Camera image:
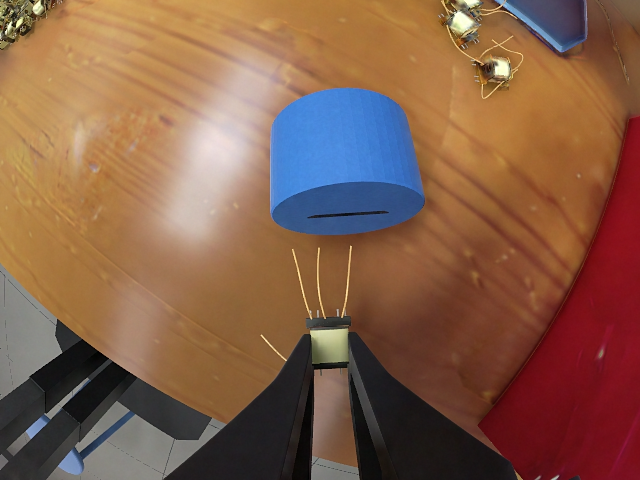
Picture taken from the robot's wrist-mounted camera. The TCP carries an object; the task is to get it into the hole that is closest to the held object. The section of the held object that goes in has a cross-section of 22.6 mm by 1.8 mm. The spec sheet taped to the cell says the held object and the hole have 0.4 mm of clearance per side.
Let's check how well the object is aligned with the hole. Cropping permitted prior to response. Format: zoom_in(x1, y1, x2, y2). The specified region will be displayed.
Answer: zoom_in(260, 180, 490, 410)
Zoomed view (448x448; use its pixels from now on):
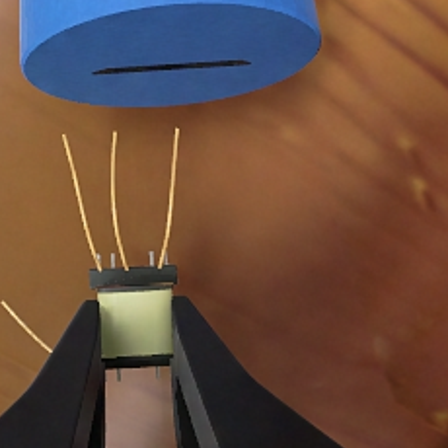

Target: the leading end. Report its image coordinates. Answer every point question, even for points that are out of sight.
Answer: (120, 131)

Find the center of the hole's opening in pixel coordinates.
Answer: (172, 66)

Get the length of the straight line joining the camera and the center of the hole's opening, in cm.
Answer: 10.0 cm

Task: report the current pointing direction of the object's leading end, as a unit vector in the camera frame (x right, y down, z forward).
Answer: [-0.05, -0.97, 0.24]

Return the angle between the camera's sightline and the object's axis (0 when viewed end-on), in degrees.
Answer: 77.5

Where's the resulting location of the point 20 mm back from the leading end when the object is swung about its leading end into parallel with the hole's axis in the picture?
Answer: (127, 235)

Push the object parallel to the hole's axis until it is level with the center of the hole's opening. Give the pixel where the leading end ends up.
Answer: (118, 95)

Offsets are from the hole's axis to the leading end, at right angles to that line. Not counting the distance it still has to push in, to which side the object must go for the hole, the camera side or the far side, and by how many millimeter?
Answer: To the camera side, 14.8 mm.

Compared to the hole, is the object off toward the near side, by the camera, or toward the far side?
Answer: Toward the far side, 14.8 mm.

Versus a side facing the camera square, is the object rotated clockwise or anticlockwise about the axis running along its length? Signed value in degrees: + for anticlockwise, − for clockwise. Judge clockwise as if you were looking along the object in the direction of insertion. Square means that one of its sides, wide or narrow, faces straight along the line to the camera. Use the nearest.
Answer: -0.8

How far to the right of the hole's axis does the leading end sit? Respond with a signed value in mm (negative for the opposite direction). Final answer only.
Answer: -10.3

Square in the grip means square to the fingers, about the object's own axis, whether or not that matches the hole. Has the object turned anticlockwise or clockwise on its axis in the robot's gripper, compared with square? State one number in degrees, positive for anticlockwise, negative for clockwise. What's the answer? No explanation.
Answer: -0.8

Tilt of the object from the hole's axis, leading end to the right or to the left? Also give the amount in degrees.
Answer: 0.7 degrees right
